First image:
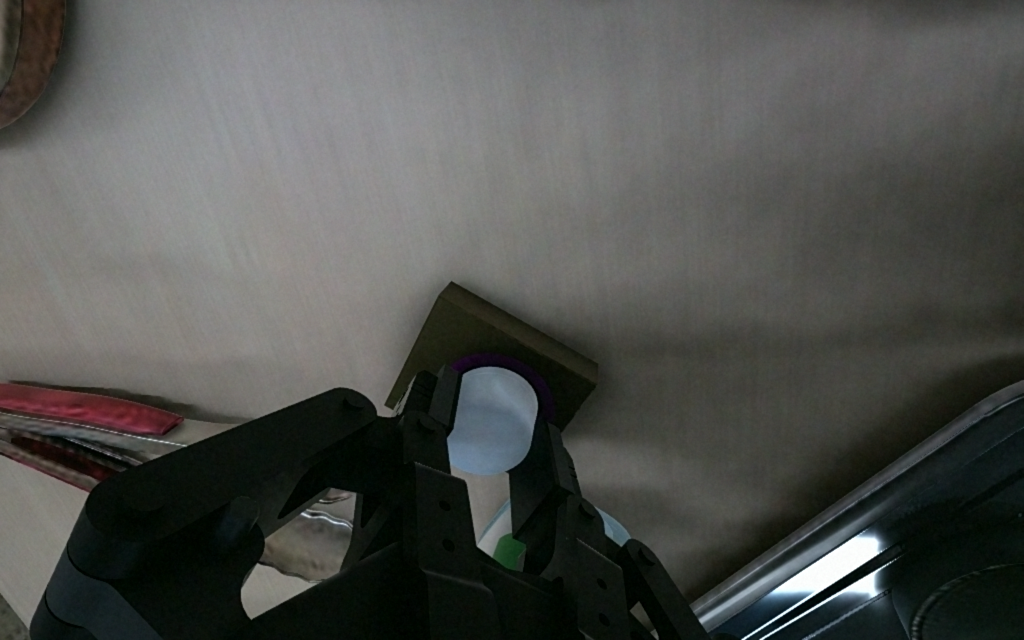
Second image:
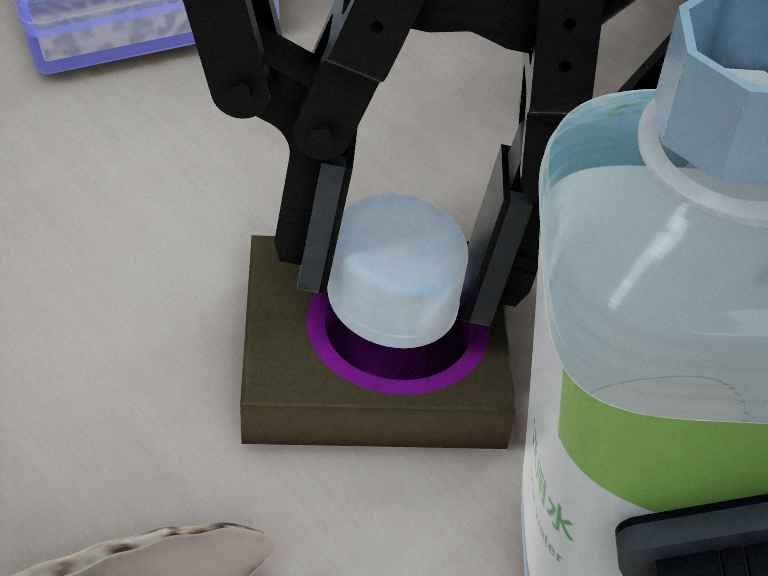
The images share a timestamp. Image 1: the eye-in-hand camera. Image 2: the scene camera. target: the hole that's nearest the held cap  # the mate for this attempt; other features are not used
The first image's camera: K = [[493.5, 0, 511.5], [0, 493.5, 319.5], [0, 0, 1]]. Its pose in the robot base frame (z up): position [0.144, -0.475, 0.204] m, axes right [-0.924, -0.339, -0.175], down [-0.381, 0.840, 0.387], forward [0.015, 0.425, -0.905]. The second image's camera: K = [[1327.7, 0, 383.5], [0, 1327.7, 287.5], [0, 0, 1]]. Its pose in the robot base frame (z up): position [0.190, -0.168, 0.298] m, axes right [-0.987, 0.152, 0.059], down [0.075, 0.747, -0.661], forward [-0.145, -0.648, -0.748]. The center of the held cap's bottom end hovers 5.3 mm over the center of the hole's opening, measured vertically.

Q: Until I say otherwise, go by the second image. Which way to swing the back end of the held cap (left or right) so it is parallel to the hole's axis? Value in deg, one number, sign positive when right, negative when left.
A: -8
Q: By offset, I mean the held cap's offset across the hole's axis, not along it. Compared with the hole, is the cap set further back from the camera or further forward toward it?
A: Further back
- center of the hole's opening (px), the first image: (494, 406)
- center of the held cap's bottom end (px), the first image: (492, 404)
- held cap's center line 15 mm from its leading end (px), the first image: (488, 432)
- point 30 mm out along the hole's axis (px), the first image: (475, 458)
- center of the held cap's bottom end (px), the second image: (392, 295)
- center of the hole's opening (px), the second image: (398, 322)
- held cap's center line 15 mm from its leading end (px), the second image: (405, 254)
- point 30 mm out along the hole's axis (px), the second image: (407, 236)
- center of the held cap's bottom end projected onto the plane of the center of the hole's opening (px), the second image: (391, 310)
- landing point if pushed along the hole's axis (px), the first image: (495, 396)
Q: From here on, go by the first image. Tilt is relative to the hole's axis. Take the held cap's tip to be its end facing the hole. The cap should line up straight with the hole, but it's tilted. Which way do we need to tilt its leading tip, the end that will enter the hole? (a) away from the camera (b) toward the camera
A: a
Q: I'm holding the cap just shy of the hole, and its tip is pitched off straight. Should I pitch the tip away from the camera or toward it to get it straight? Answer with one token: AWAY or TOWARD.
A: AWAY
